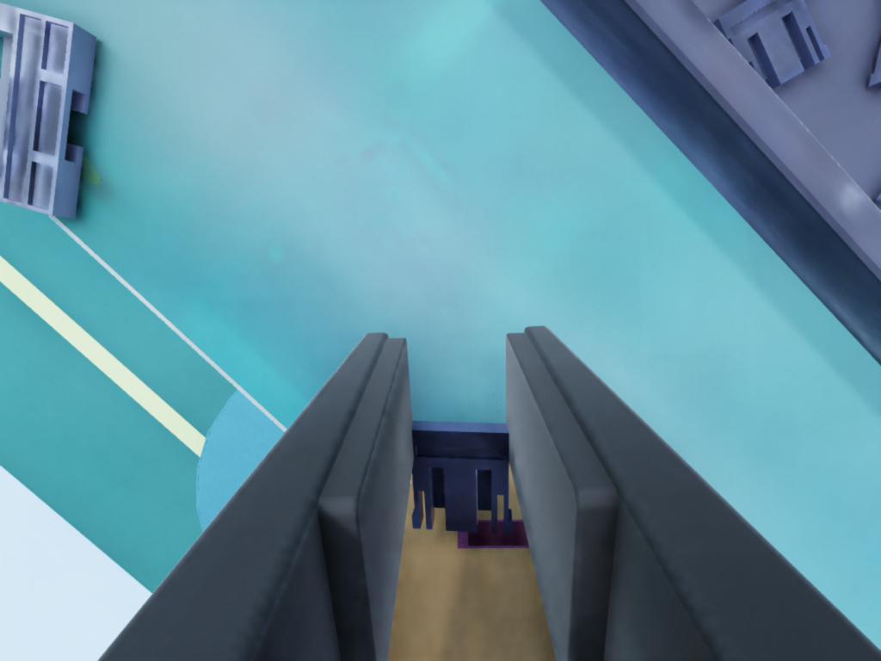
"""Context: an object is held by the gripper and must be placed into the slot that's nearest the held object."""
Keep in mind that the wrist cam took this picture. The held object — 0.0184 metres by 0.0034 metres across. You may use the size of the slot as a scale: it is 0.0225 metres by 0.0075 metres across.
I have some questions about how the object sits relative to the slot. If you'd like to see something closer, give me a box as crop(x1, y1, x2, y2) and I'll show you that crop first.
crop(270, 190, 710, 630)
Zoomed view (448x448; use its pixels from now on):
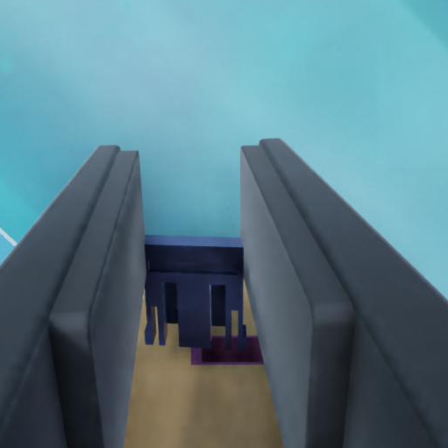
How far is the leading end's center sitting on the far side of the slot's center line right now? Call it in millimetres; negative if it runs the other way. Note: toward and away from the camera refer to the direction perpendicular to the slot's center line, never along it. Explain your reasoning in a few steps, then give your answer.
Leading end at (195, 341), slot at (259, 349)
Gap along the axis ≈ 4.1 mm
Pushed straight in, it lands at (196, 361)
Its miss has a component of 14.9 px nearer to the camera
Scale that way ≈ 3.4 px/mm
Offset = 14.9 / 3.4 = 4.4 mm
Final answer: -4.4
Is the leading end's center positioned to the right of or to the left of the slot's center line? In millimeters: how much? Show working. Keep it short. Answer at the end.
Leading end at (195, 341), slot at (259, 349)
Gap along the axis ≈ 4.1 mm
Pushed straight in, it lands at (196, 361)
Its miss has a component of 63.6 px to the left
Scale that way ≈ 5.31 px/mm
Offset = 63.6 / 5.31 = 12.0 mm
Final answer: 12.0 mm left
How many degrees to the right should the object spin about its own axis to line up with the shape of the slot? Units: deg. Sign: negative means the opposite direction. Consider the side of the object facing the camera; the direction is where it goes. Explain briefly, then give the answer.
Across its leading end, its midline runs from (147, 337) to (246, 344)
Matched to the slot, that would run from (146, 341) to (245, 340)
So it's rolled about 6° to the left
Final answer: +6
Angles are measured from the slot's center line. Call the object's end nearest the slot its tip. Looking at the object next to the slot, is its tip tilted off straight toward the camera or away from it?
Its tip is tilted off away from the camera.
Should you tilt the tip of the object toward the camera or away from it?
toward
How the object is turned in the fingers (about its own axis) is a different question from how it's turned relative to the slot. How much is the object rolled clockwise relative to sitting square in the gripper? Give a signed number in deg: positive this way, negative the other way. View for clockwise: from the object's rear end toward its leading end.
+7
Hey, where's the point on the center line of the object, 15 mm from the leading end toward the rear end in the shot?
(193, 269)
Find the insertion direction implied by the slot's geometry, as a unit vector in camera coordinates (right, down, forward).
[0.03, 0.99, 0.15]
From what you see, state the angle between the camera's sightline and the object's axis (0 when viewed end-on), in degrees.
49
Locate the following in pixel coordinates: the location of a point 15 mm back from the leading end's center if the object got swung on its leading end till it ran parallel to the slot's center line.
(193, 264)
